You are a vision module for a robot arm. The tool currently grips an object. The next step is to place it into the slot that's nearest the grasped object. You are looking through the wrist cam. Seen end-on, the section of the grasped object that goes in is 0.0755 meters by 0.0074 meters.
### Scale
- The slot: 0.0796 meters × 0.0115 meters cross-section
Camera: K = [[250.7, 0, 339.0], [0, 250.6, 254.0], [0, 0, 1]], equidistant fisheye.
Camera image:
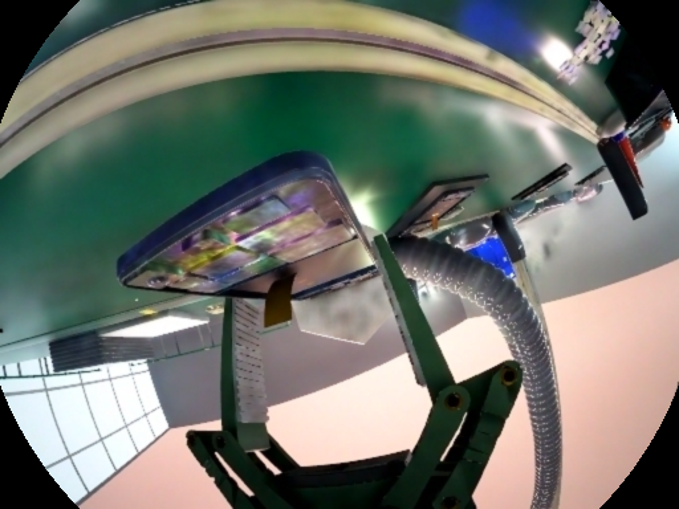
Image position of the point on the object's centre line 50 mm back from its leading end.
(321, 277)
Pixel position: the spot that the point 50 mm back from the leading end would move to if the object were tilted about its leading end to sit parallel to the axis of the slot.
(329, 277)
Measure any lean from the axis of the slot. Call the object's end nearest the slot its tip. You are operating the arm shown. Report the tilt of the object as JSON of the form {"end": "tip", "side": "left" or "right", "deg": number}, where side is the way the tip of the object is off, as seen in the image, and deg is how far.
{"end": "tip", "side": "right", "deg": 6}
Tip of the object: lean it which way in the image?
Left
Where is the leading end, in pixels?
(338, 283)
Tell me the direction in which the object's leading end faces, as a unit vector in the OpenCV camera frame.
[0.22, 0.18, 0.96]
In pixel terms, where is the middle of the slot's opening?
(342, 282)
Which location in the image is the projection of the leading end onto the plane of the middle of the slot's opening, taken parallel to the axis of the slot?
(341, 285)
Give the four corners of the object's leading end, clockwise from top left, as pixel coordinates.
(302, 291), (373, 265), (376, 273), (304, 299)
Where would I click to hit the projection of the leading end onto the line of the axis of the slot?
(339, 280)
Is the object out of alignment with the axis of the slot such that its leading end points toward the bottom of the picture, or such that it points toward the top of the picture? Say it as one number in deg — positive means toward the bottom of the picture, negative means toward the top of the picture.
0
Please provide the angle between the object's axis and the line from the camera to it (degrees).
14°
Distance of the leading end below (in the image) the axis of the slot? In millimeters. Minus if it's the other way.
2.7
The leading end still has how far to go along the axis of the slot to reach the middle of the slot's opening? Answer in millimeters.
Unclear when looking along the axis: probably 5 to 30 mm. A side view would help.
